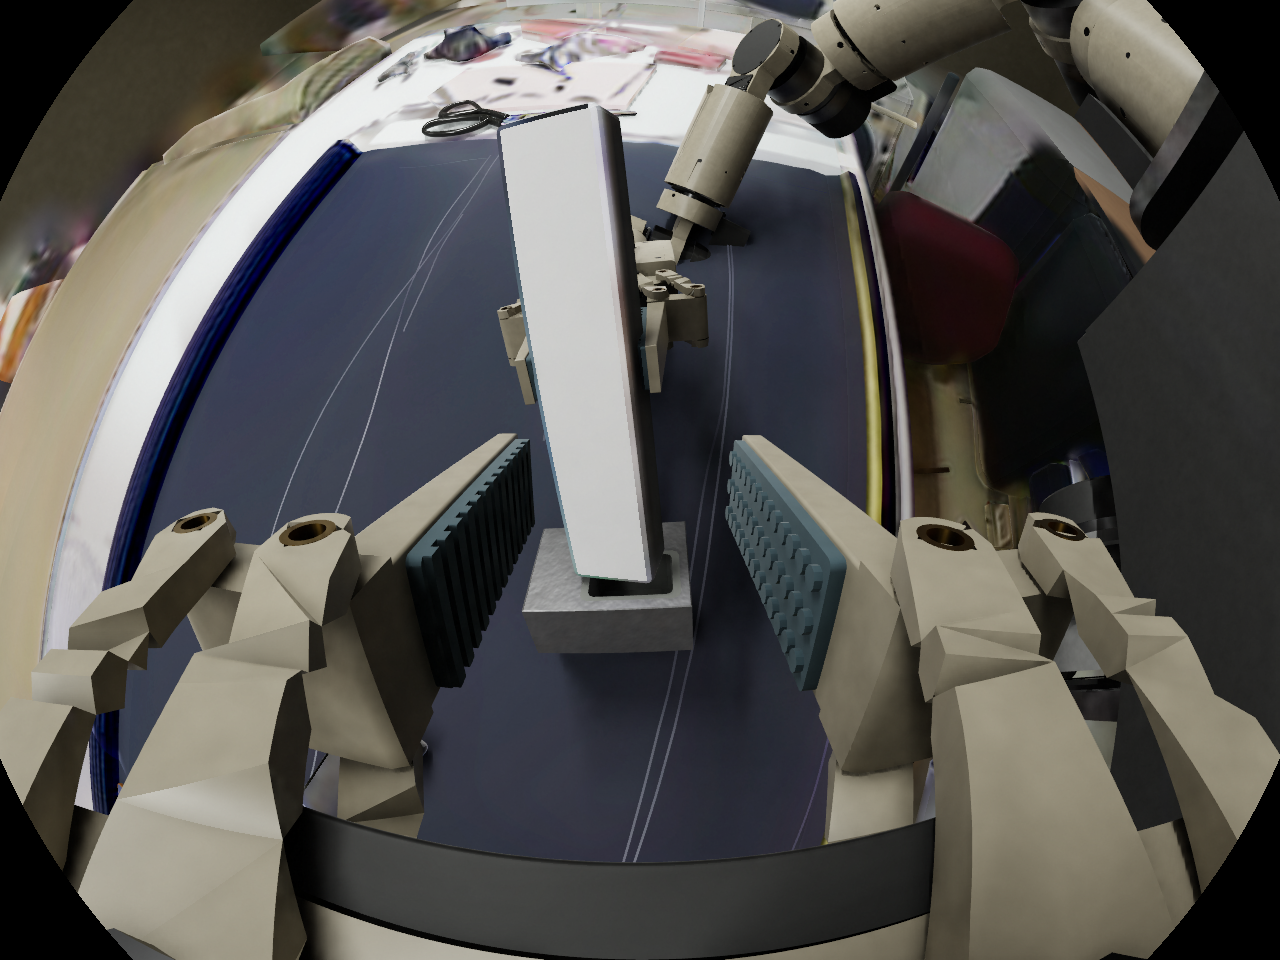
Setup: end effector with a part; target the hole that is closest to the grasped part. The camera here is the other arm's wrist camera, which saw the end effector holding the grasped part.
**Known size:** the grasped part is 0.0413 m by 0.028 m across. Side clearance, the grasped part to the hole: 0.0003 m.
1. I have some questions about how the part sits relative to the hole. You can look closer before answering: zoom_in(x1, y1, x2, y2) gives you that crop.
zoom_in(390, 220, 790, 620)
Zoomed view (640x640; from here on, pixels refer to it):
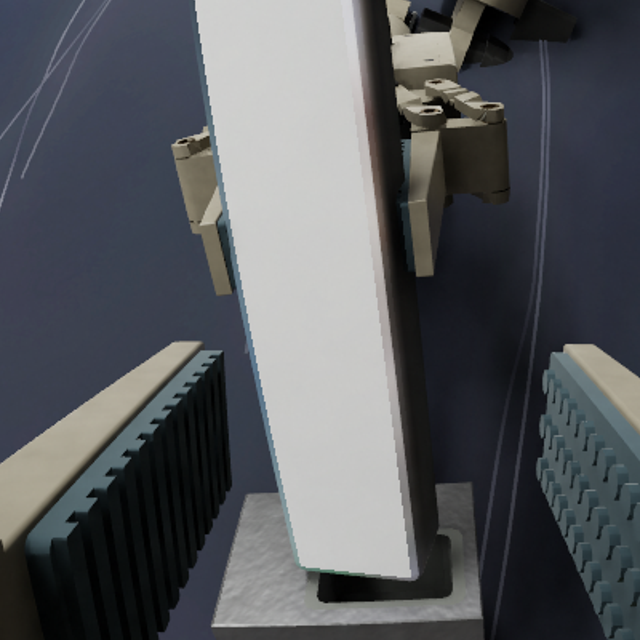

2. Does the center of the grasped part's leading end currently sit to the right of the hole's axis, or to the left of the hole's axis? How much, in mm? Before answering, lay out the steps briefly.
Leading end at (369, 551), hole at (385, 567)
Gap along the axis ≈ 4.2 mm
Pushed straight in, it lands at (370, 560)
Its miss has a component of 13.6 px to the left
Scale that way ≈ 3.13 px/mm
Offset = 13.6 / 3.13 = 4.3 mm
So: left, 4.3 mm

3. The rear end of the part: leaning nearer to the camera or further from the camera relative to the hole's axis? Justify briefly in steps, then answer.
If it were straight, the part would be seen about 47° from end-on
It's seen about 52° from end-on
Its rear end leans 52 - 47 = 5° further from the camera, so its leading end points nearer to the camera
So: further

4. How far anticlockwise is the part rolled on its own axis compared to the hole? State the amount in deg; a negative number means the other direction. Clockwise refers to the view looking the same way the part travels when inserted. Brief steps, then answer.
Across its leading end, its midline runs from (311, 545) to (429, 556)
Matched to the hole, that would run from (308, 554) to (431, 547)
So it's rolled about 13° clockwise
So: -13

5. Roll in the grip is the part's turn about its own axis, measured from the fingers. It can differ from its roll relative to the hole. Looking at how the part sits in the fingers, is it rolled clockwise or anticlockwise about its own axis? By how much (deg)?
clockwise, 12°

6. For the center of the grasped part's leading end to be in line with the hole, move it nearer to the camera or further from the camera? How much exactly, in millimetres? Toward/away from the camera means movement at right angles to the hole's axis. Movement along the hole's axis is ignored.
nearer, 4.3 mm

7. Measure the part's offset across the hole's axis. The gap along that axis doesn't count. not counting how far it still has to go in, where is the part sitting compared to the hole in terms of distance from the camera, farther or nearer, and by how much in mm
farther, 4.3 mm

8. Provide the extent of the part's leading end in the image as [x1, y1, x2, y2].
[297, 521, 438, 584]

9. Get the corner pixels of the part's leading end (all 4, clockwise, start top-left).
(325, 521), (438, 530), (419, 584), (297, 572)

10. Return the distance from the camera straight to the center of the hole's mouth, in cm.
24.6 cm

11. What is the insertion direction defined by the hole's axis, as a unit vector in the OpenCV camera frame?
[0.09, 0.83, 0.55]
